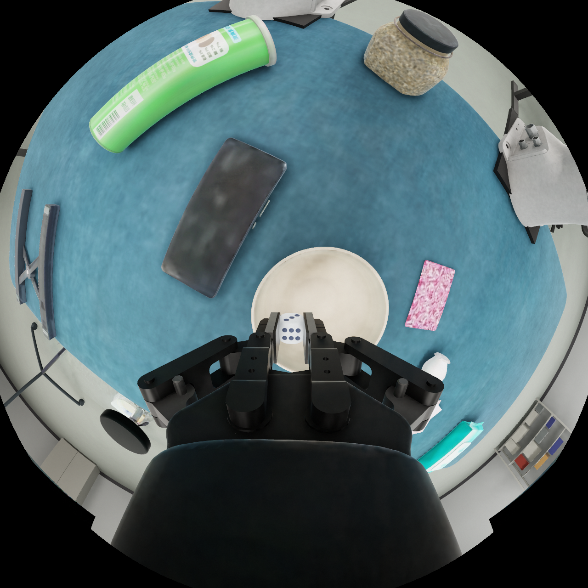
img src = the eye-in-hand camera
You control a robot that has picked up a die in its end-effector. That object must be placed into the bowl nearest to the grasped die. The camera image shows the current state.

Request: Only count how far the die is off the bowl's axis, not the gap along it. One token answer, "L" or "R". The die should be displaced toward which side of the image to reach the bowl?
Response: R
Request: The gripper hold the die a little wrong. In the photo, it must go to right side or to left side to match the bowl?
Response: Right side
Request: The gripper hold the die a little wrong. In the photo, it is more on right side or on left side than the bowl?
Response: Left side
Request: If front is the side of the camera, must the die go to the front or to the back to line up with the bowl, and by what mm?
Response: To the back, 6 mm.
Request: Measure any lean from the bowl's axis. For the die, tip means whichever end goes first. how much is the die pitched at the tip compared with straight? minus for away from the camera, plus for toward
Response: +5°
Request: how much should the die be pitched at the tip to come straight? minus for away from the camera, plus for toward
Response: -5°
